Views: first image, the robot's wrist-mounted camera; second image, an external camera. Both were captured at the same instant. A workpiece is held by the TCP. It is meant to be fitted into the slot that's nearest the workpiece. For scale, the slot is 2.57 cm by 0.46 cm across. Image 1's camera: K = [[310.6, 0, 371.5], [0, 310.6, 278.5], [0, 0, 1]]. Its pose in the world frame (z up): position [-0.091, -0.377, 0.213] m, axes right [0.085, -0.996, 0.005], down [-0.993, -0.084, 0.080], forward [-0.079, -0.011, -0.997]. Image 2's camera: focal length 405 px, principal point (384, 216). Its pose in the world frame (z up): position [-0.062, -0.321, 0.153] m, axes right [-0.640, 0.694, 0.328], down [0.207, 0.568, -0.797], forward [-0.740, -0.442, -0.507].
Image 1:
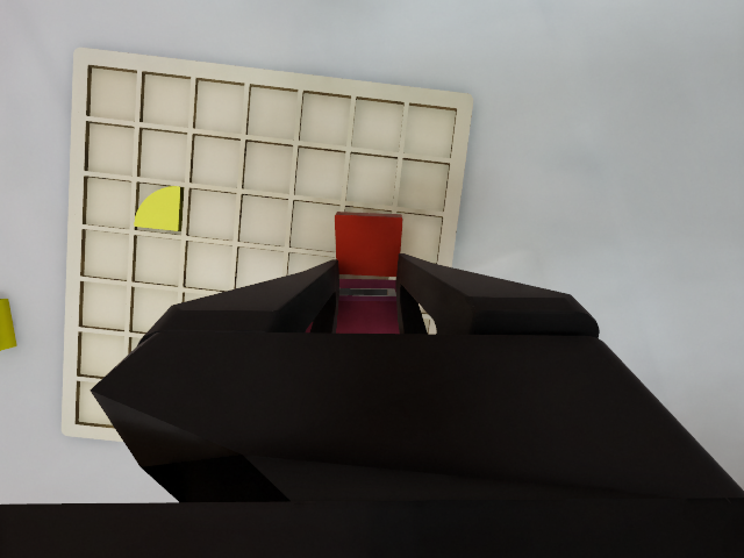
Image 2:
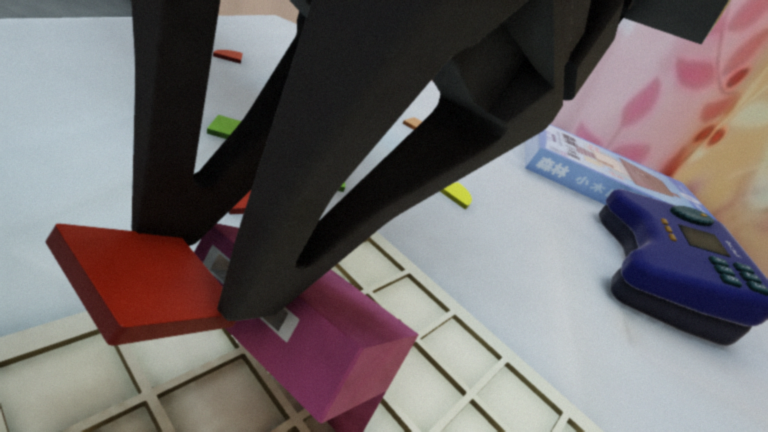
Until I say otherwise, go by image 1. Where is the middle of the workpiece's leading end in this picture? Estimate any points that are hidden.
(367, 273)

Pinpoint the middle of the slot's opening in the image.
(358, 291)

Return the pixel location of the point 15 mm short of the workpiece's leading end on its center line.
(368, 239)

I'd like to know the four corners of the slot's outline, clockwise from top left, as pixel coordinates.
(327, 288), (387, 289), (389, 295), (327, 294)

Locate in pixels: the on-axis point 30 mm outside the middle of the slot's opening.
(362, 224)

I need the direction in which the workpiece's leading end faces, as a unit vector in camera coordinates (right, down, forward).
[-0.02, 0.86, 0.51]

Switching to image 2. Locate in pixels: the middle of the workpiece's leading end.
(205, 279)

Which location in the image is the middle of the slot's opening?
(246, 289)

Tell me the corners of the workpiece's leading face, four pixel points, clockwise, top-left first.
(180, 235), (244, 312), (233, 327), (171, 249)

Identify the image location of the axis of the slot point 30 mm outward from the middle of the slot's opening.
(112, 288)

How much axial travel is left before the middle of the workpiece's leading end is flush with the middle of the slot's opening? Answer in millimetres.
9.4 mm

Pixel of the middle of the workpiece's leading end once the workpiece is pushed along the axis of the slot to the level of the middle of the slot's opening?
(239, 280)

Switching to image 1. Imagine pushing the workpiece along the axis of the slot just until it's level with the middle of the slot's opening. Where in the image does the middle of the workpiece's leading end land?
(366, 292)

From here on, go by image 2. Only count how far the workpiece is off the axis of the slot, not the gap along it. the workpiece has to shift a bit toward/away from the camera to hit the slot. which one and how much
toward, 2.6 mm

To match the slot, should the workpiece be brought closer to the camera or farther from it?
Closer

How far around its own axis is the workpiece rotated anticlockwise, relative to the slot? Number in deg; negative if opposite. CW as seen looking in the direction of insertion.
-9

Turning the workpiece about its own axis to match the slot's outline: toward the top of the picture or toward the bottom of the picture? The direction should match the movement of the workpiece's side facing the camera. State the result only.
Up

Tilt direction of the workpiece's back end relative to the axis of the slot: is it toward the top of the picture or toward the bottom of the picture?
Down

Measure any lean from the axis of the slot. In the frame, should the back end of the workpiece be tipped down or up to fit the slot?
up

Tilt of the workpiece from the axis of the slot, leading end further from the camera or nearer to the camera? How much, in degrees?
2 degrees further

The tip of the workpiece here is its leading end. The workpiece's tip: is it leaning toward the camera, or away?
away

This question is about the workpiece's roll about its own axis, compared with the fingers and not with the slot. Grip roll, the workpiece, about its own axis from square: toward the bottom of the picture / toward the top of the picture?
Down

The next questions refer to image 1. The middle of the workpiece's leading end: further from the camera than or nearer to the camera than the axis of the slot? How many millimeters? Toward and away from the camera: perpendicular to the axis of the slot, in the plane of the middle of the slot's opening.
0.1 mm nearer
